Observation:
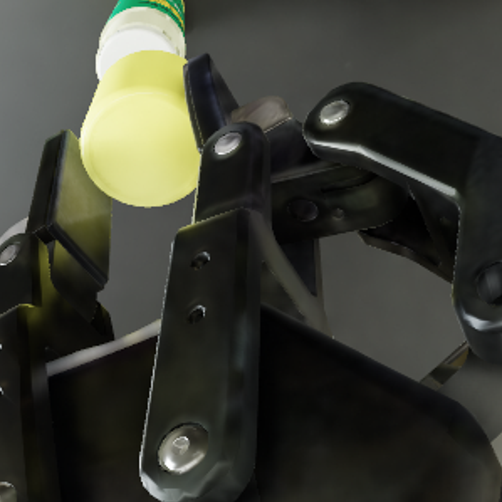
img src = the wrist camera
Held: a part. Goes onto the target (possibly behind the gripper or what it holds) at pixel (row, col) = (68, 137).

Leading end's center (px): (153, 104)
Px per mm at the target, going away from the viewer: 3.1
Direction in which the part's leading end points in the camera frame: [0.05, -0.38, 0.92]
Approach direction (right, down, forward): [0.03, -0.33, 0.94]
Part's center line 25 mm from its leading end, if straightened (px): (149, 139)
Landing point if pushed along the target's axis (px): (156, 75)
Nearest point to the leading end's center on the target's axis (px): (131, 96)
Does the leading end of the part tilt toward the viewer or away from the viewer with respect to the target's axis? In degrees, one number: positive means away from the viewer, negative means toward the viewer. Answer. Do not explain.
-3
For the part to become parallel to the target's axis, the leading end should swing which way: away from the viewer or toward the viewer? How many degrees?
Away, 3°
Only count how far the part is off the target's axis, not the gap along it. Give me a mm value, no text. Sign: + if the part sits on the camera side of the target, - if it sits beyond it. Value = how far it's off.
-1.3
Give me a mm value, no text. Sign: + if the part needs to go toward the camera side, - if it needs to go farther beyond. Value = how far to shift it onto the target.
1.3
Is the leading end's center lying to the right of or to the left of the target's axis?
Right
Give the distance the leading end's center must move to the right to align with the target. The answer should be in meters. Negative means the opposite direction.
-0.0060
